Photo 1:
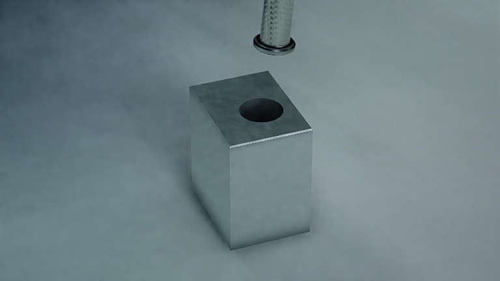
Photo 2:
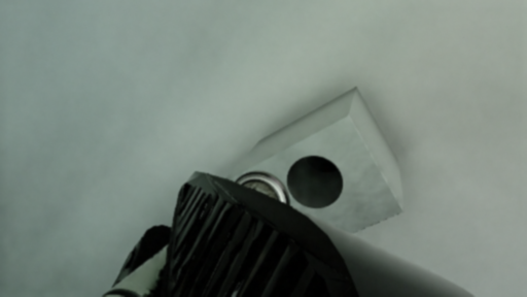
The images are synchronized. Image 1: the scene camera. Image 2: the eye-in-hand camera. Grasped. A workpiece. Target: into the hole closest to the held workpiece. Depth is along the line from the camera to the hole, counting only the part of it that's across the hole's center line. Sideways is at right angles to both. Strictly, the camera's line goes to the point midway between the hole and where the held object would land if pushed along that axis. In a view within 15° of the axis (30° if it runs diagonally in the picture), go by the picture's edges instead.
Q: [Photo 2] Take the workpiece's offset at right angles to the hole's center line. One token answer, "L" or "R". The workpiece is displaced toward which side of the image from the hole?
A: L

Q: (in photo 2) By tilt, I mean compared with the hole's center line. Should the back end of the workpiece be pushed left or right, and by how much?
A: Right, 6°

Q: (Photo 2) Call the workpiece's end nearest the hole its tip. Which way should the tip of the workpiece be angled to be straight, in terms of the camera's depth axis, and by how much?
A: Toward the camera, 3°
